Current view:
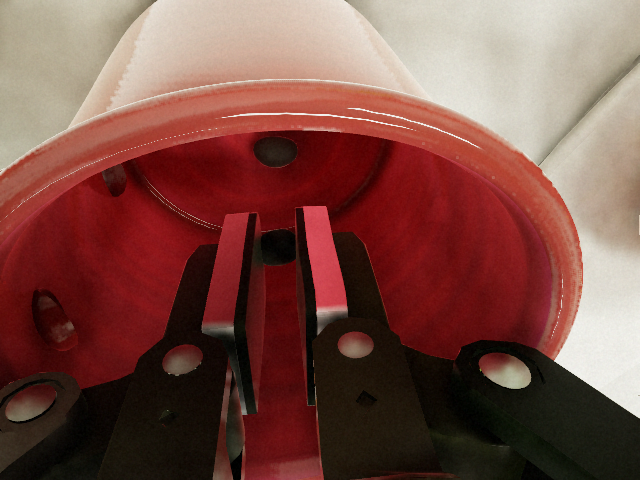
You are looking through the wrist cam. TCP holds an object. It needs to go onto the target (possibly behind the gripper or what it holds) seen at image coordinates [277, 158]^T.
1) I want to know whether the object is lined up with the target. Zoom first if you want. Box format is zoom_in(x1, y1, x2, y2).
zoom_in(140, 120, 330, 310)
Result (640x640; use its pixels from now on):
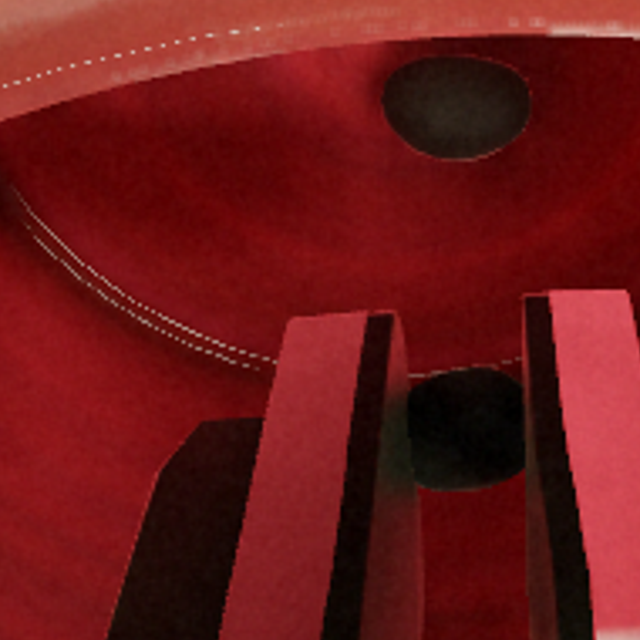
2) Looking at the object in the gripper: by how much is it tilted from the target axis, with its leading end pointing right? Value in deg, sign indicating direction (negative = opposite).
0
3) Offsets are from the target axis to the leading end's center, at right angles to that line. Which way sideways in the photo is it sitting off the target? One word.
left
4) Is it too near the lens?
No
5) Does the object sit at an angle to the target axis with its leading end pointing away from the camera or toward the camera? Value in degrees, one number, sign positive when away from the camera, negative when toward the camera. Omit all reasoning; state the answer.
-2
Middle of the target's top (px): (463, 129)
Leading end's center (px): (464, 409)
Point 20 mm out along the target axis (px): (483, 272)
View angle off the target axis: 31 deg
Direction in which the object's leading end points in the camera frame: [-0.14, -0.67, 0.73]
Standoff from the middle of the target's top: 32.3 mm
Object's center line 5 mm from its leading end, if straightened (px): (470, 459)
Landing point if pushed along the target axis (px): (435, 155)
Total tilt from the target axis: 2 deg
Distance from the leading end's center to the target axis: 3.3 mm
